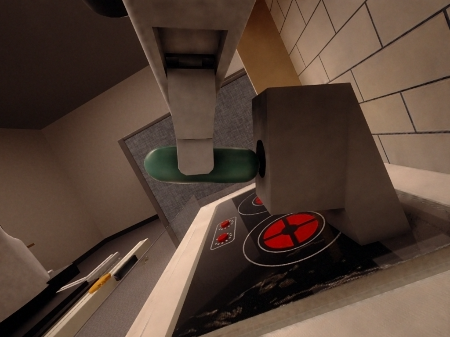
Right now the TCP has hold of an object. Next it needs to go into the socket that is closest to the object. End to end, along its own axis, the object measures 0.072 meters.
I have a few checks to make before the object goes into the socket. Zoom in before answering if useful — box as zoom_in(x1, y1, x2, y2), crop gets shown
zoom_in(120, 80, 310, 270)
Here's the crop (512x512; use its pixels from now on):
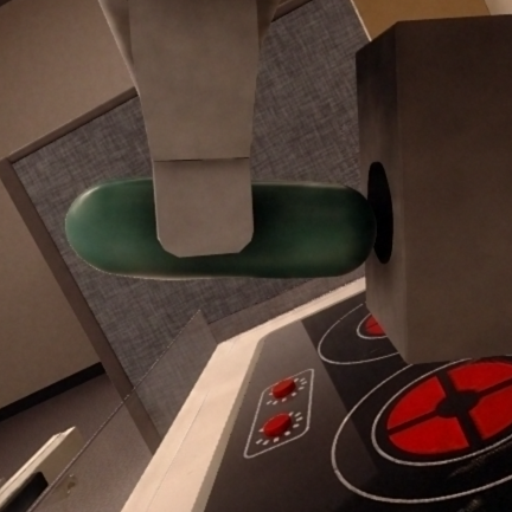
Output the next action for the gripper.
Tilt the object's tail end 5.3 degrees down in the image and 6.2 degrees farther from the camera, pivoting on its leading end. Move the object 4 mm up in the image and 2 mm closer to the camera. Then push it straight in.
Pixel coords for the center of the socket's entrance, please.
[379, 211]
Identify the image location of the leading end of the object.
[374, 229]
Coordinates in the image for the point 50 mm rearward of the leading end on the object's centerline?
[166, 227]
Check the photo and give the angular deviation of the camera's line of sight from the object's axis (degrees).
71.1 degrees
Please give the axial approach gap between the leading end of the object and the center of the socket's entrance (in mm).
1 mm
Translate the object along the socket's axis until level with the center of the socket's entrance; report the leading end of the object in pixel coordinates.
[378, 229]
